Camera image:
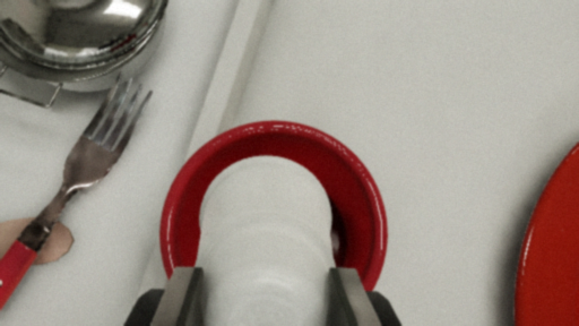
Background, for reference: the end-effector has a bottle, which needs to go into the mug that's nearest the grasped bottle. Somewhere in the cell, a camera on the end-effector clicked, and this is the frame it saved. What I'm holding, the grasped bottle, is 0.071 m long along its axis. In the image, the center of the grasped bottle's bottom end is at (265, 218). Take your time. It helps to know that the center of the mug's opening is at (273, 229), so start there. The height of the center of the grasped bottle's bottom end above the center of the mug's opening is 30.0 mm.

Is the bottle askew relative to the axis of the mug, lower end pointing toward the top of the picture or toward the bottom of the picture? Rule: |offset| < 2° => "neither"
up
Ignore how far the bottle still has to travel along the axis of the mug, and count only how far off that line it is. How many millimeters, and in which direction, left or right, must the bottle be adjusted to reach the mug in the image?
3.2 mm, right
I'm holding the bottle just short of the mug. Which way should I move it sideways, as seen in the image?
Right.
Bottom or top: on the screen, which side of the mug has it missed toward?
top
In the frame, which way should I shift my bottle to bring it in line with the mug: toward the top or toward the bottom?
bottom
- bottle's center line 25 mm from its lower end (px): (265, 248)
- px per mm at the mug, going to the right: 2.5
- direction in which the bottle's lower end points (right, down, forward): [-0.04, -0.27, 0.96]
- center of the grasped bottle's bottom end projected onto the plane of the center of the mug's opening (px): (265, 225)
